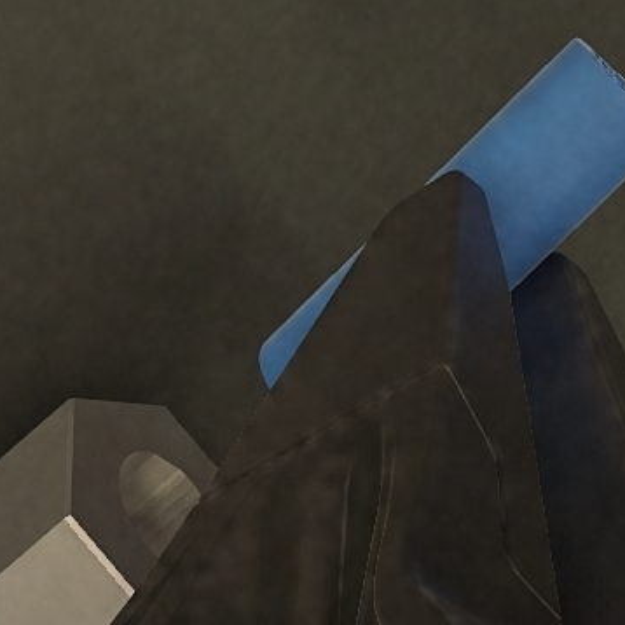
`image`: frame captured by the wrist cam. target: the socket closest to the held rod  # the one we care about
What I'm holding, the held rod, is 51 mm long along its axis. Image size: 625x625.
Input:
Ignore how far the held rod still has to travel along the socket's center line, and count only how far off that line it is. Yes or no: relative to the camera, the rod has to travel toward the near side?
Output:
No

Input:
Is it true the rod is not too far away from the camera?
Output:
Yes

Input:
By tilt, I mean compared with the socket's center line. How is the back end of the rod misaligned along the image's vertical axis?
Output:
Tilted up
